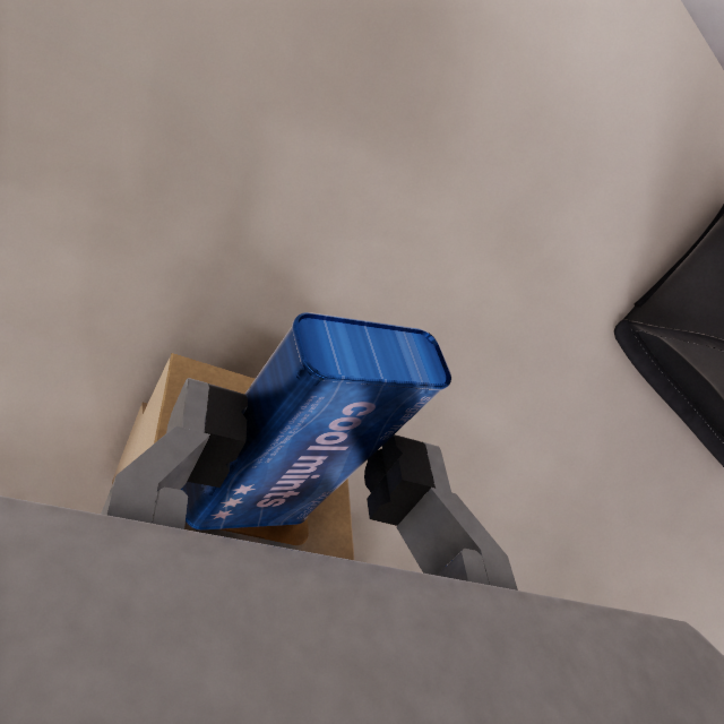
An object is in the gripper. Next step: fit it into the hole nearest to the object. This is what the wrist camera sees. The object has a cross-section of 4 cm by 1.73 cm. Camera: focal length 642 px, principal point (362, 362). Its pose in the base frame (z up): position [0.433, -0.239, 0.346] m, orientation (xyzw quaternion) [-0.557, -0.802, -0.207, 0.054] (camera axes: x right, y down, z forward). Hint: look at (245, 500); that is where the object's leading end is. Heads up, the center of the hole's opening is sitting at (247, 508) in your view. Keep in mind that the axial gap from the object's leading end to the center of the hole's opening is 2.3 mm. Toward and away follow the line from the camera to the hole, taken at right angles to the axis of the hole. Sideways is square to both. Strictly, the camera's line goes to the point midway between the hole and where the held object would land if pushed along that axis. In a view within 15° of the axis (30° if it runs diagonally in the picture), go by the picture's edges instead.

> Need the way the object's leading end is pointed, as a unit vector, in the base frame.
[0.80, -0.01, -0.60]

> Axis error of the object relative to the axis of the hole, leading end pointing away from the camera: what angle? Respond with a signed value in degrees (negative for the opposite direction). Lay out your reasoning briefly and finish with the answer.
Leading end at (245, 500)
50 mm back along its center line: (320, 415)
If it were straight, that would be at (319, 397)
The difference has a component of 12.8 px closer to the camera
At about 2.57 px/mm, that's 12.8 / 2.57 = 5.0 mm
Its rear end leans asin(5.0 / 50) = 6° that way, so its leading end points farther from the camera
Answer: 6

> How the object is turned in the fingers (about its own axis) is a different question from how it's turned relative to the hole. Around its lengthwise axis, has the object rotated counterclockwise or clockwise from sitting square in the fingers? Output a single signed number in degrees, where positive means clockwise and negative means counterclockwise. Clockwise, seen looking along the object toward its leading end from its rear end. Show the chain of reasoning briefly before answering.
Across its leading end, its midline runs from (241, 475) to (250, 528)
Square in the fingers, that would run from (248, 475) to (243, 527)
So it's rolled about 15° counterclockwise
Answer: -15

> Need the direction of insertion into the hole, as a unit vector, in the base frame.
[0.87, 0.00, -0.50]

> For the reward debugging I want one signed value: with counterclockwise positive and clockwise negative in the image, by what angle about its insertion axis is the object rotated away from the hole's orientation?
16°

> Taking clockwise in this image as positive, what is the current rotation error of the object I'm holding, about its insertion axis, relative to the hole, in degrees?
-16°

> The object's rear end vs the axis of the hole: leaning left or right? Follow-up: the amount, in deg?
3° right

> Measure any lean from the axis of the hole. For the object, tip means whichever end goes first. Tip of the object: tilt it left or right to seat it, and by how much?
Right by 3°

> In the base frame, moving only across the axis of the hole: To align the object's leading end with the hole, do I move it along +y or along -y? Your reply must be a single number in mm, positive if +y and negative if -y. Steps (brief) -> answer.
Move right ≈ 1.7 mm, along [0.23, 0.89, 0.40]
Move farther from the camera ≈ -0.2 mm, along [-0.44, 0.46, -0.77]
y: 1.7 × 0.89 + -0.2 × 0.46 = 1.4 mm
Answer: 1.4

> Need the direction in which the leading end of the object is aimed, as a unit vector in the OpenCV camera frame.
[-0.50, 0.57, 0.65]

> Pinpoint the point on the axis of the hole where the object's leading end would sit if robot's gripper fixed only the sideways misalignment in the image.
(250, 504)

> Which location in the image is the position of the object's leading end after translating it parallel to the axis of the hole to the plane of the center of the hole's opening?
(243, 505)
